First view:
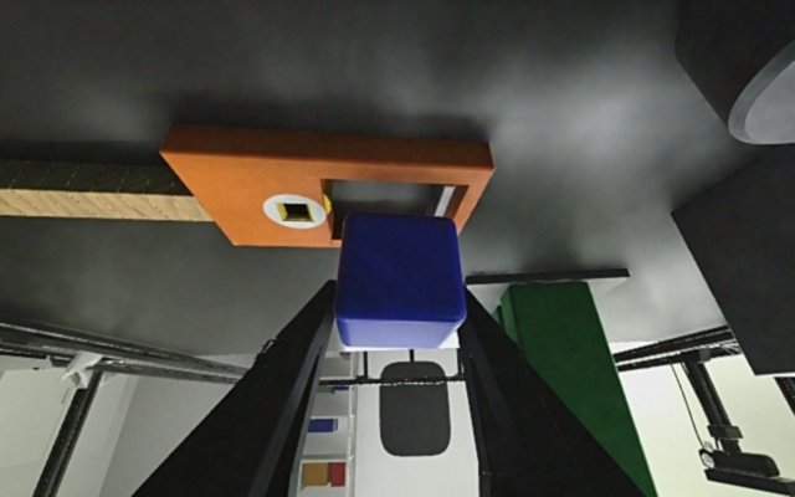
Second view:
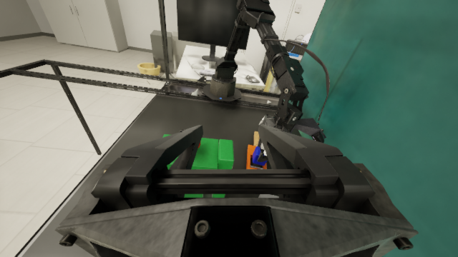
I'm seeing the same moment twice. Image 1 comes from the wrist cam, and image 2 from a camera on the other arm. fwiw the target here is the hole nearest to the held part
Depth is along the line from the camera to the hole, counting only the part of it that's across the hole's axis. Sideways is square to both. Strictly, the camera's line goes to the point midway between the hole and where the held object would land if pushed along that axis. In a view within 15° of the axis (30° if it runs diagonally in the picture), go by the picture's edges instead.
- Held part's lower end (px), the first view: (396, 238)
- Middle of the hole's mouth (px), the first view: (390, 216)
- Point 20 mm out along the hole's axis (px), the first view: (391, 257)
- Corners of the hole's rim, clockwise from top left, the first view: (318, 178), (468, 185), (441, 242), (330, 239)
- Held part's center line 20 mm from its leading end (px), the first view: (396, 283)
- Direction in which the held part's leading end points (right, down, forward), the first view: [0.00, -0.85, 0.52]
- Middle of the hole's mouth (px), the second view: (257, 162)
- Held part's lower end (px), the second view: (258, 160)
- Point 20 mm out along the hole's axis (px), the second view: (258, 158)
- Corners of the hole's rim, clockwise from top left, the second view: (250, 154), (263, 157), (264, 170), (250, 167)
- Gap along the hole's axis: 11.4 mm
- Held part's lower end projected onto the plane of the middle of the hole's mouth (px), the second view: (257, 162)
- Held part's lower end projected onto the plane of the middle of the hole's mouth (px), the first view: (396, 215)
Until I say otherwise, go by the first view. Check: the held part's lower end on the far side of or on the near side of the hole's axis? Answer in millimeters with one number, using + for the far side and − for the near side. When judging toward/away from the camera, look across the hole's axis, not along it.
0.0
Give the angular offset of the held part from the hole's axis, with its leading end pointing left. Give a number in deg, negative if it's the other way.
-1
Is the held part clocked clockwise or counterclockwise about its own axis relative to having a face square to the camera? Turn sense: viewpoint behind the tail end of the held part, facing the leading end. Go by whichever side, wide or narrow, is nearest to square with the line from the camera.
Clockwise
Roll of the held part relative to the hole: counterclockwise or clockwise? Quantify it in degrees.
0 degrees
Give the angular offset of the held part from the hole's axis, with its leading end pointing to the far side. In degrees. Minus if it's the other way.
4
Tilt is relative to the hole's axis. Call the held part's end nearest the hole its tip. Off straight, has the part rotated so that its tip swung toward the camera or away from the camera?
Away from the camera
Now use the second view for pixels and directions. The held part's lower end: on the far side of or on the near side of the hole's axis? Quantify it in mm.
2.1 mm to the near side
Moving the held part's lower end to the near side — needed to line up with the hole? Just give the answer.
No
